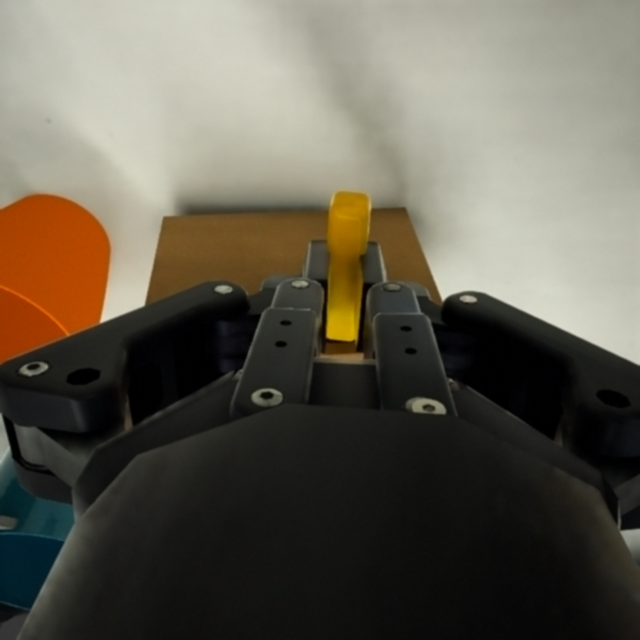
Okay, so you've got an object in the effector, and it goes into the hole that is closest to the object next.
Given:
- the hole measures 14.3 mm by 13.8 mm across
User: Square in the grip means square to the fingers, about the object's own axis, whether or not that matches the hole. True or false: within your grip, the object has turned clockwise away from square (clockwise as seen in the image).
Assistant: True
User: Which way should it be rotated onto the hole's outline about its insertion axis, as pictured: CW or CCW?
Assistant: CCW
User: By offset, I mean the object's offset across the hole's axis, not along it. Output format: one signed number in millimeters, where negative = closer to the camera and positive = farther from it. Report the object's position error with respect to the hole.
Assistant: -2.9
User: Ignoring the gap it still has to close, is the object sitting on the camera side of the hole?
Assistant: Yes
